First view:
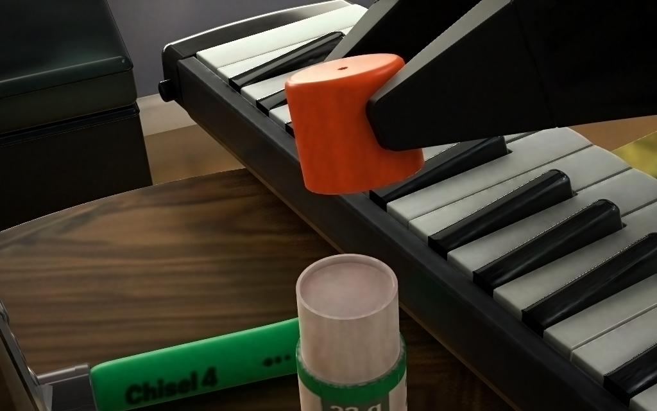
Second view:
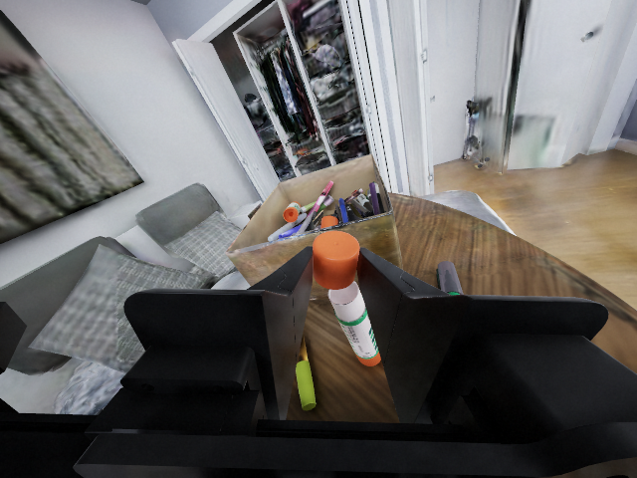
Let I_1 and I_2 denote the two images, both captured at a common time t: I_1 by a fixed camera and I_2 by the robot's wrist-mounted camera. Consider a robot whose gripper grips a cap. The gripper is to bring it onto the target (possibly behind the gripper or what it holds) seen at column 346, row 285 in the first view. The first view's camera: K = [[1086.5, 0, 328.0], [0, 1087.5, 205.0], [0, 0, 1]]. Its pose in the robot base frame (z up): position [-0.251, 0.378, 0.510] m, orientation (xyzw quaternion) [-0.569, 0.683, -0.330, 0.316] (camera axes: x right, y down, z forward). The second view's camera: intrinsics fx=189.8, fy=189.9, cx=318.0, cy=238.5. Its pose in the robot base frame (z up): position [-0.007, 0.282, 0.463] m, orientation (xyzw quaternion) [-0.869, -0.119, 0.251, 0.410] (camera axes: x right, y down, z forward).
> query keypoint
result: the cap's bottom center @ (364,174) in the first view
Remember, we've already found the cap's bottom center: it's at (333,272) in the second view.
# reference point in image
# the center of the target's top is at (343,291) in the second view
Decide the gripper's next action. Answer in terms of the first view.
Tilt the cap's upper end 8.5° to the right and 18.5° toward the viewer, pivoting on its bottom. Move the cap 0.52 cm to the left and 0.45 cm toward the viewer. Then slide it straight on.
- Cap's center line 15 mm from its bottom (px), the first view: (350,106)
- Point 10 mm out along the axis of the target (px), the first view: (344,250)
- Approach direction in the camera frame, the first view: [0.06, 0.81, 0.58]
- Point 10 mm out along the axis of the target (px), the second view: (339,282)
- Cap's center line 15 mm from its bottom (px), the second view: (335,254)
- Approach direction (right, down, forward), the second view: [0.34, 0.77, 0.54]
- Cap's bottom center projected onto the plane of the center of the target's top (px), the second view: (345,298)
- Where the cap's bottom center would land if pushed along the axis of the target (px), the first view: (369,271)
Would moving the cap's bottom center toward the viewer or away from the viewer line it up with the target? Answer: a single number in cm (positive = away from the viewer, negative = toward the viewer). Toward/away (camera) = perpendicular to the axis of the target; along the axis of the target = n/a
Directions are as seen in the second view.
0.68
